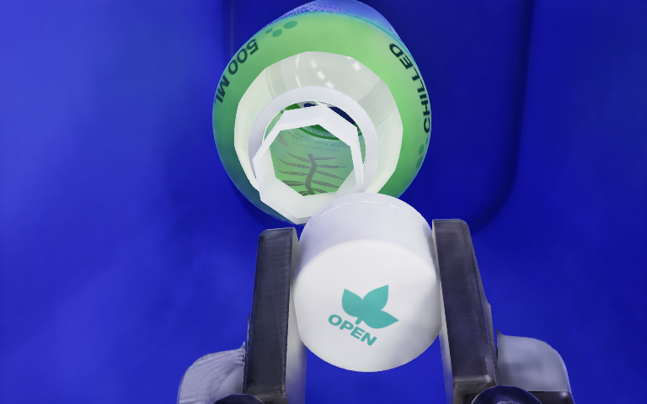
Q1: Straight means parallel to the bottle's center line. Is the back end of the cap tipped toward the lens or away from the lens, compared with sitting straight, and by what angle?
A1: Away from the lens, 8°

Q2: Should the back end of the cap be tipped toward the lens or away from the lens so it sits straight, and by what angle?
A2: Toward the lens, 8°

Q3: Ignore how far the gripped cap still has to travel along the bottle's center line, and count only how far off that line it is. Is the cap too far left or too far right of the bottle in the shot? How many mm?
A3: Right, 14.6 mm

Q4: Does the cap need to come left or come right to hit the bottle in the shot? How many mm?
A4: Left, 14.6 mm

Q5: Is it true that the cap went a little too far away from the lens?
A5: Yes

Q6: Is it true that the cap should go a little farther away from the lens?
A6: No

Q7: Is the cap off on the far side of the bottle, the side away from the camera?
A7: Yes
